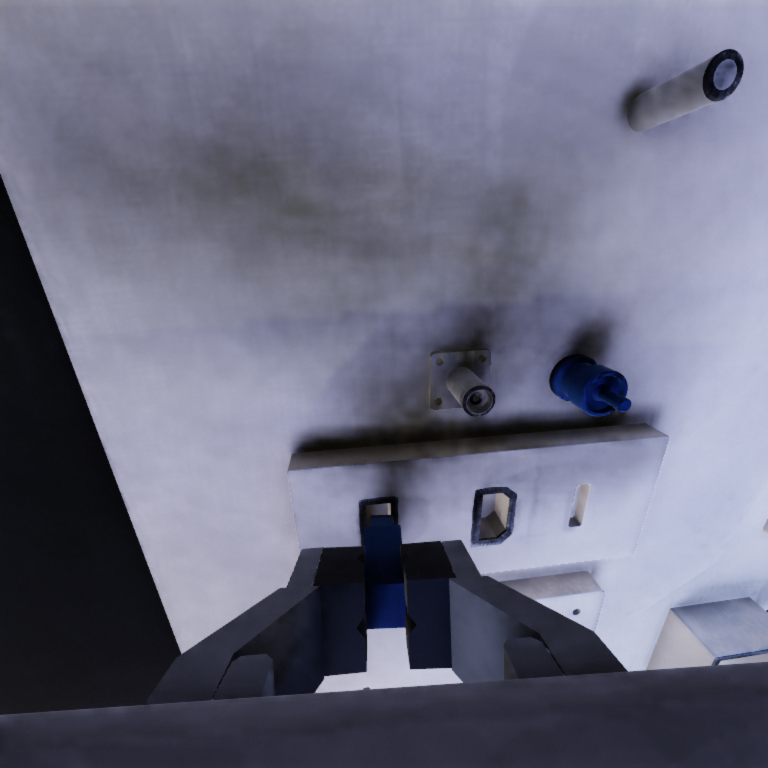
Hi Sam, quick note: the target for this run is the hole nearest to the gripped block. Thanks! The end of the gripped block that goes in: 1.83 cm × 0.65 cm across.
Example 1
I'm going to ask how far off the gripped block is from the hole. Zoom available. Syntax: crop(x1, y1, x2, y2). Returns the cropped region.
crop(270, 500, 510, 740)
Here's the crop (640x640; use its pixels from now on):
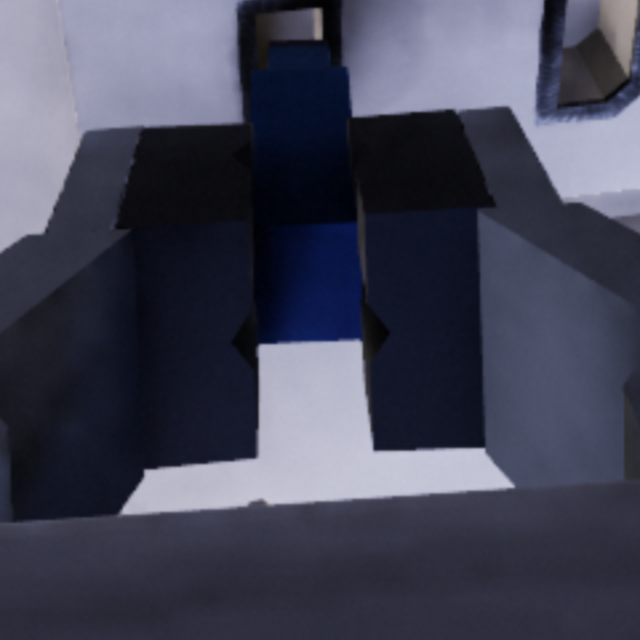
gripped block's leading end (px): (300, 123)
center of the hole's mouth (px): (291, 77)
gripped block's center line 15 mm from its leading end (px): (303, 202)
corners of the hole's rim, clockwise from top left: (254, 13), (322, 6), (326, 137), (262, 144)
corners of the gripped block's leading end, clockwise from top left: (268, 41), (327, 38), (331, 204), (272, 206)
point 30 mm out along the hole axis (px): (326, 339)
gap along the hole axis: 7 mm
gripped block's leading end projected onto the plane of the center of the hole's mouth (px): (293, 76)

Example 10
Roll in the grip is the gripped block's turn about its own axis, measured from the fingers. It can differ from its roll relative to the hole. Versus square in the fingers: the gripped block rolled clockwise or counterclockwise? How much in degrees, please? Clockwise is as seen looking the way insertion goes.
1 deg clockwise

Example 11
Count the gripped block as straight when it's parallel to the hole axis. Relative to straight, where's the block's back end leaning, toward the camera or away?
It's leaning toward the camera.

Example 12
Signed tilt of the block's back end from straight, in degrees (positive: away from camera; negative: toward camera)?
-20°

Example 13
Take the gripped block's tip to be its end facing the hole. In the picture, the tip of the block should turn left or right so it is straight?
left
